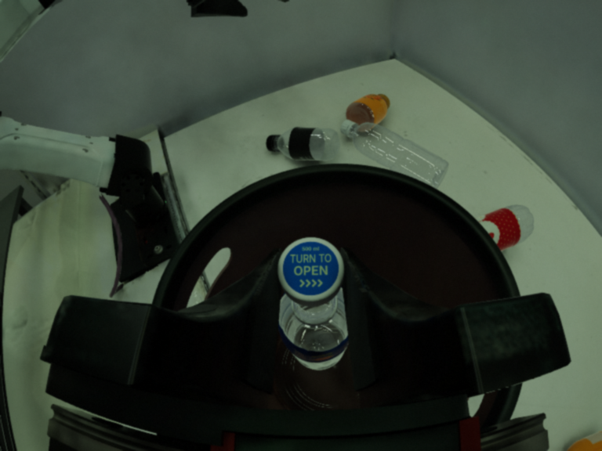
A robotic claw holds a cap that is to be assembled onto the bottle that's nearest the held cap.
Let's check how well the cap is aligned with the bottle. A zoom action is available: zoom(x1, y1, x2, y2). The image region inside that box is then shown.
zoom(240, 200, 370, 330)
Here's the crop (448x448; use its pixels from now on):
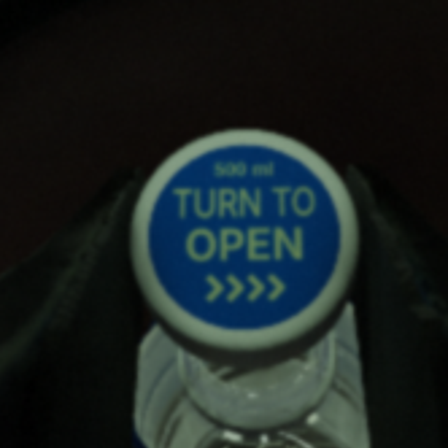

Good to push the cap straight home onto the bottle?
Not yet. Swing the cap's rear end 10° further from the camera, pivoting on its bottom. Move the cap 2 mm further from the camera. Then slide it straight on.
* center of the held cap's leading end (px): (246, 261)
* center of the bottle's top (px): (253, 328)
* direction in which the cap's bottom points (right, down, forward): [0.06, 0.39, 0.92]
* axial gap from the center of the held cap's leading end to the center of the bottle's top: 36 mm
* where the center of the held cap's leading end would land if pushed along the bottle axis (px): (256, 340)
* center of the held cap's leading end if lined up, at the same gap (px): (243, 247)
